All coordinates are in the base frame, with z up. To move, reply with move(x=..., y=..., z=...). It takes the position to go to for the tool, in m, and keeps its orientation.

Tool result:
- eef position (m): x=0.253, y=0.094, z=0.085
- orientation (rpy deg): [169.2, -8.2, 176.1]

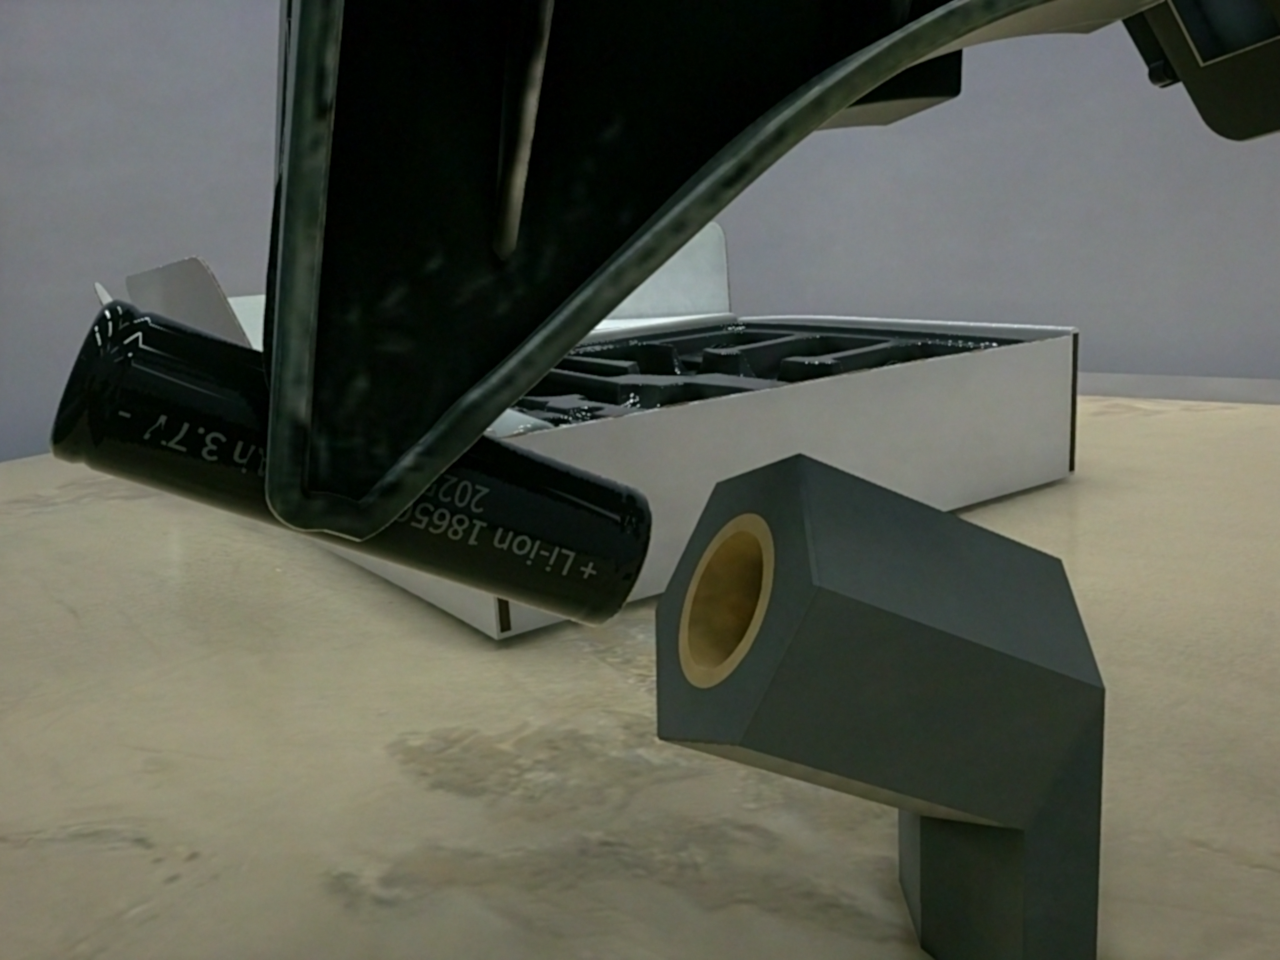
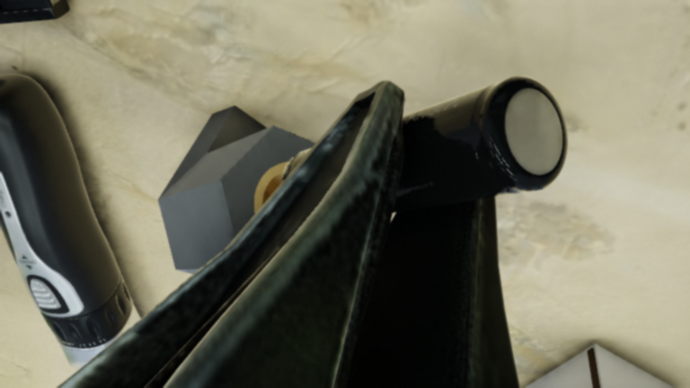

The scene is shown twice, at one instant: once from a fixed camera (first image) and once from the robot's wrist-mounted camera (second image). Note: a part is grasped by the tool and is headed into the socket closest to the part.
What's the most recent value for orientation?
[169.2, -8.2, 176.1]

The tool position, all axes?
x=0.253, y=0.094, z=0.085
